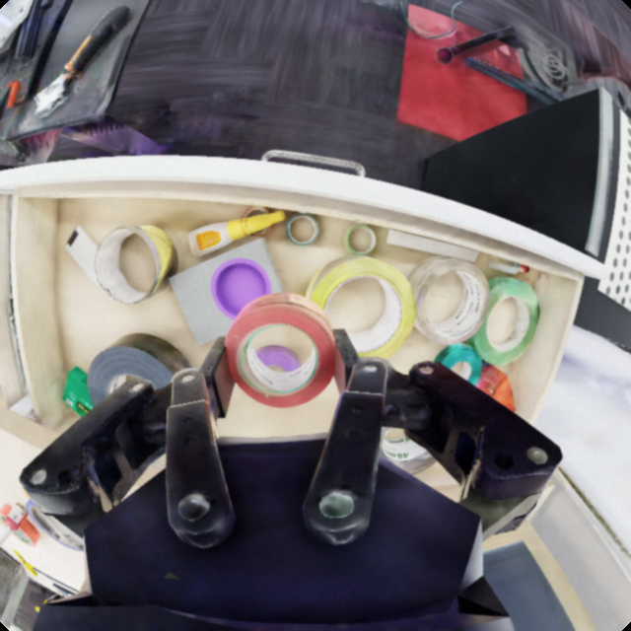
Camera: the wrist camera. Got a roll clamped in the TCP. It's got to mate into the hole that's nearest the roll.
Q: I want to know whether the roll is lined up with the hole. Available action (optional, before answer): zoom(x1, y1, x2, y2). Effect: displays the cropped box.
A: zoom(120, 180, 400, 460)
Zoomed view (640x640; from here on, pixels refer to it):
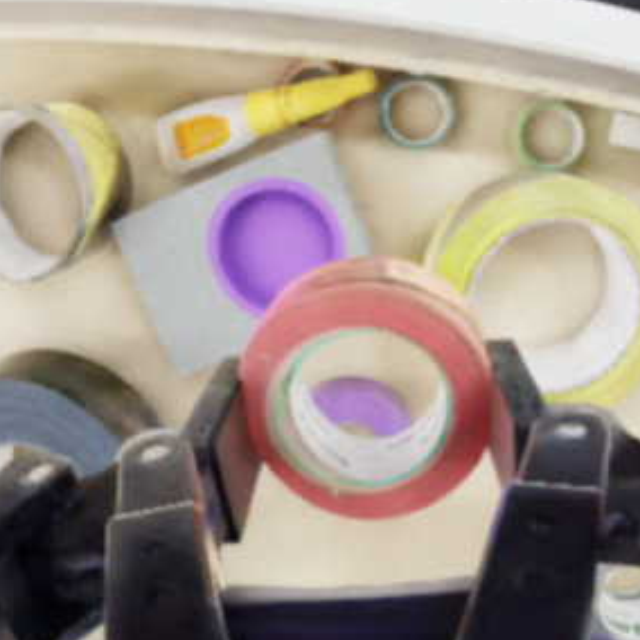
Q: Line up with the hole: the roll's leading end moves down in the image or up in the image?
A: Down
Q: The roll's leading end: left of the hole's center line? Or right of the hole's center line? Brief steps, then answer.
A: Leading end at (371, 373), hole at (274, 251)
Gap along the axis ≈ 166.9 mm
Pushed straight in, it lands at (387, 236)
Its miss has a component of 113.5 px right
Scale that way ≈ 2.21 px/mm
Offset = 113.5 / 2.21 = 51.4 mm
=> Right
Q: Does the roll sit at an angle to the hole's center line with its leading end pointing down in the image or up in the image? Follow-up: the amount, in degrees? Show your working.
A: Leading end at (371, 373)
10 mm back along its center line: (370, 395)
If it were straight, that would be at (369, 391)
The difference has a component of 3.4 px down in the image
At about 4.61 px/mm, that's 3.4 / 4.61 = 0.7 mm
Its tail end leans asin(0.7 / 10) = 4° that way, so its leading end points up in the image
=> Up, 4°
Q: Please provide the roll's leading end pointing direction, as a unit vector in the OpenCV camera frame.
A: [-0.08, -0.34, 0.94]
